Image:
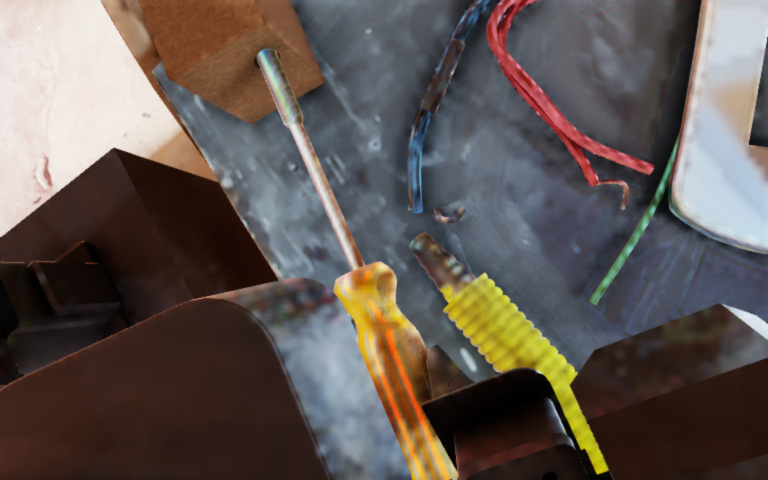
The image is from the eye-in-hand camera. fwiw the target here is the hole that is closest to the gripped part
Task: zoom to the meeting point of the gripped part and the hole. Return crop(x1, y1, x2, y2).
crop(210, 0, 340, 130)
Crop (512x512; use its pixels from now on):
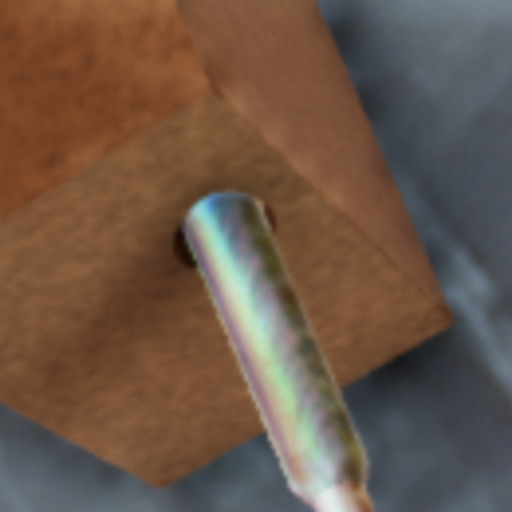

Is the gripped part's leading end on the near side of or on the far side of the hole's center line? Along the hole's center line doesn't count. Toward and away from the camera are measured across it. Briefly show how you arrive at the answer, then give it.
Leading end at (220, 215), hole at (225, 235)
Gap along the axis ≈ 1.9 mm
Pushed straight in, it lands at (214, 199)
Its miss has a component of 37.2 px to the near side
Scale that way ≈ 5.43 px/mm
Offset = 37.2 / 5.43 = 6.9 mm
Final answer: near side
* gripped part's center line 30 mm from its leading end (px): (323, 461)
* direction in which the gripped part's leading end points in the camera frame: [-0.39, -0.91, 0.15]
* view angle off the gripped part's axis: 58°
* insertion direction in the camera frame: [-0.39, -0.91, 0.17]
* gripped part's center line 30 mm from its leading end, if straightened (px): (322, 460)
